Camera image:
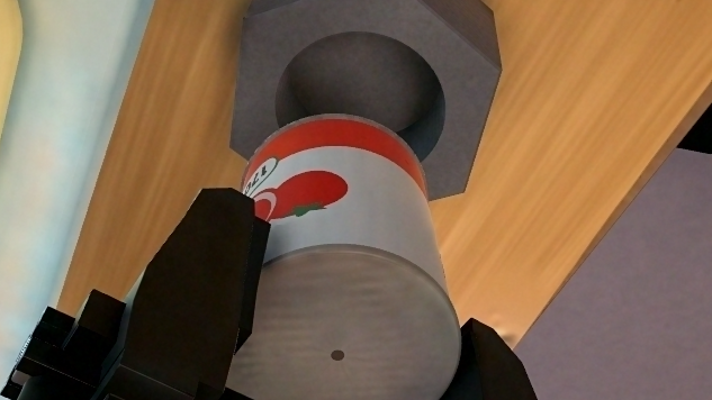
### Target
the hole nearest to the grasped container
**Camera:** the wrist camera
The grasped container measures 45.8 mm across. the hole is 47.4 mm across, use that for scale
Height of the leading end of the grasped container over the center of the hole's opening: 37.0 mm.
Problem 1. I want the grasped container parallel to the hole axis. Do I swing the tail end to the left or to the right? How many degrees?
6° left

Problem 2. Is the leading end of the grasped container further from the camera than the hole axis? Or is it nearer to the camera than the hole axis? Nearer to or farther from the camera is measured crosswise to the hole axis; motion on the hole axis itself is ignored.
further

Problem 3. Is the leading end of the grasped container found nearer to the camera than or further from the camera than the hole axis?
further

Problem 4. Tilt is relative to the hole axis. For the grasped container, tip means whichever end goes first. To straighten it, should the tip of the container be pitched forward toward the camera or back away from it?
The tip should be pitched forward toward the camera.

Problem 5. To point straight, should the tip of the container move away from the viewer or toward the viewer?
toward

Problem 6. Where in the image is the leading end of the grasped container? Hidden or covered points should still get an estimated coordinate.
(334, 198)

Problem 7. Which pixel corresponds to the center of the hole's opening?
(359, 111)

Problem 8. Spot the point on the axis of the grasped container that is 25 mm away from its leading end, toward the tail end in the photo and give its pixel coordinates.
(335, 254)

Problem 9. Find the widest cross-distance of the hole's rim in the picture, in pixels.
171

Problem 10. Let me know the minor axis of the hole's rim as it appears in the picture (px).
150

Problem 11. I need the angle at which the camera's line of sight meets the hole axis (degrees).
29

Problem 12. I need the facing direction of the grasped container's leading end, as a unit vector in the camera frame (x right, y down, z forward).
[-0.03, -0.49, 0.87]

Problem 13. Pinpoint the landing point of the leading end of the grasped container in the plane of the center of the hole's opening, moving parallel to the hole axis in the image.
(346, 124)

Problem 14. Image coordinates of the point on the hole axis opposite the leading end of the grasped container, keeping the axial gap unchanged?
(348, 184)
